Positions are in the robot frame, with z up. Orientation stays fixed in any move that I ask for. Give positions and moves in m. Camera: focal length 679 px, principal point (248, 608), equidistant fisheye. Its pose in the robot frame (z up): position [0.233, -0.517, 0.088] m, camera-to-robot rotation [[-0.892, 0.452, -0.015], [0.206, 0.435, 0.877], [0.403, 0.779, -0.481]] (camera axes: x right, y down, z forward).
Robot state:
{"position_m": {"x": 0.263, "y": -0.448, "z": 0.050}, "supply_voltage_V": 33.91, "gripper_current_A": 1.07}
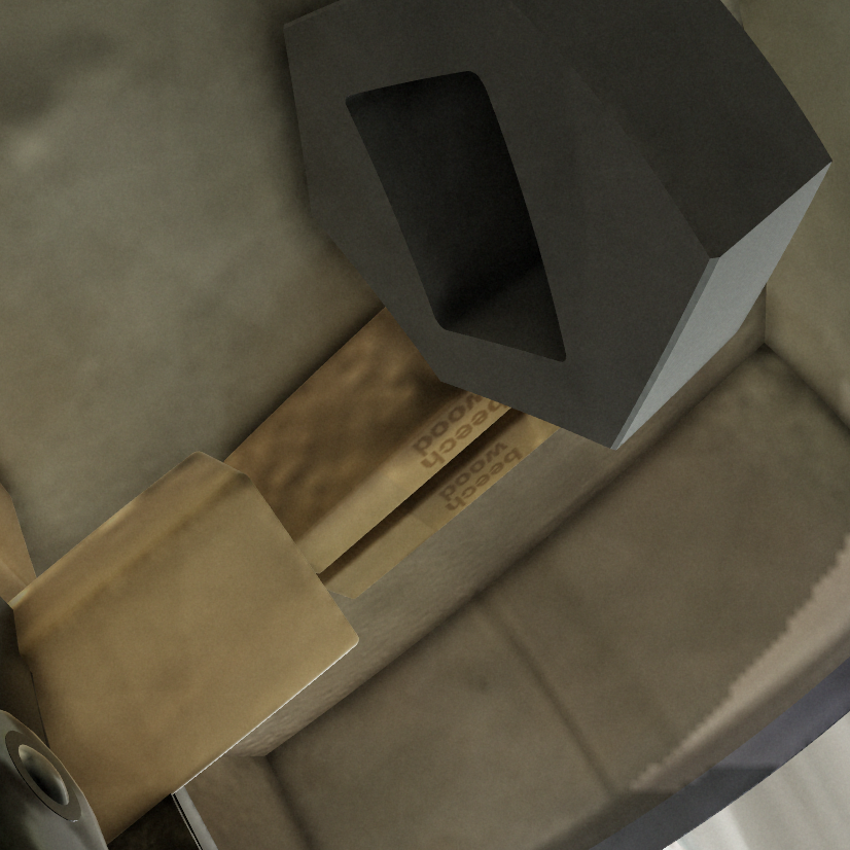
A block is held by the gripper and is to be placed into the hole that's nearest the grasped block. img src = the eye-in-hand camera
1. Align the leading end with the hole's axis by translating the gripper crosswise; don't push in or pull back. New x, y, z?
{"x": 0.265, "y": -0.471, "z": 0.047}
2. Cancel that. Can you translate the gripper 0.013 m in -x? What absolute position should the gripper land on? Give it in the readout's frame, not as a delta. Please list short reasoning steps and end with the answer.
Now at {"x": 0.263, "y": -0.448, "z": 0.050}
Move by {"x": -0.013, "y": 0.000, "z": 0.000}
x: 0.263 - 0.013 = 0.250
y: -0.448 + 0.000 = -0.448
z: 0.050 + 0.000 = 0.050
Answer: {"x": 0.250, "y": -0.448, "z": 0.050}
